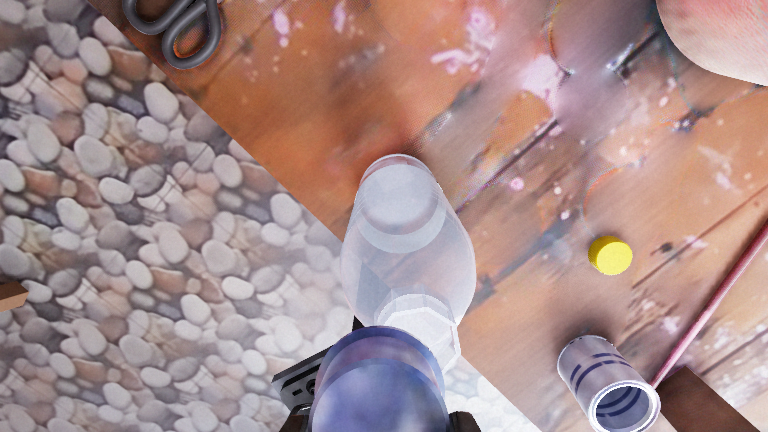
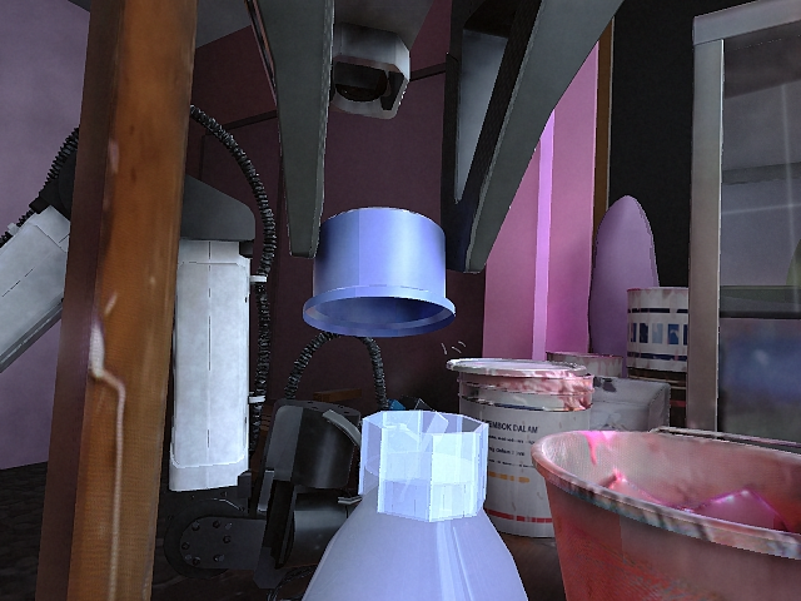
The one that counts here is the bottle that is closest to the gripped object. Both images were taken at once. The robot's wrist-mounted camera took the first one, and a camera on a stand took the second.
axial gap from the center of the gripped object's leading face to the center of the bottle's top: 21.6 mm
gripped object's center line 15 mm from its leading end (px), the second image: (379, 256)
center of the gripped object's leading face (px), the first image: (379, 389)
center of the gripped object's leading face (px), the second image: (379, 319)
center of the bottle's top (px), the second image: (426, 421)
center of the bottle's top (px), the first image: (417, 346)
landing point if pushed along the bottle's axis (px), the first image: (380, 341)
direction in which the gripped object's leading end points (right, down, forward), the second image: [0.01, 0.95, -0.30]
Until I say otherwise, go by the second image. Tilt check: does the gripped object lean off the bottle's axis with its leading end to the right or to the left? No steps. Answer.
right
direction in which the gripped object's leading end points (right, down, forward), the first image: [0.00, -0.02, 1.00]
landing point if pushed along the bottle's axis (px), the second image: (373, 419)
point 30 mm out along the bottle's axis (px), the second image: (433, 285)
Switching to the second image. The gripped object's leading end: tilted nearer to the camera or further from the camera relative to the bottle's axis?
nearer
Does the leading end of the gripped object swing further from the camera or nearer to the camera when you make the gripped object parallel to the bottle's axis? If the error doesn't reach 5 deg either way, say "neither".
further
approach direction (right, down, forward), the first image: [0.00, -0.28, 0.96]
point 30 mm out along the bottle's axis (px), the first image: (427, 419)
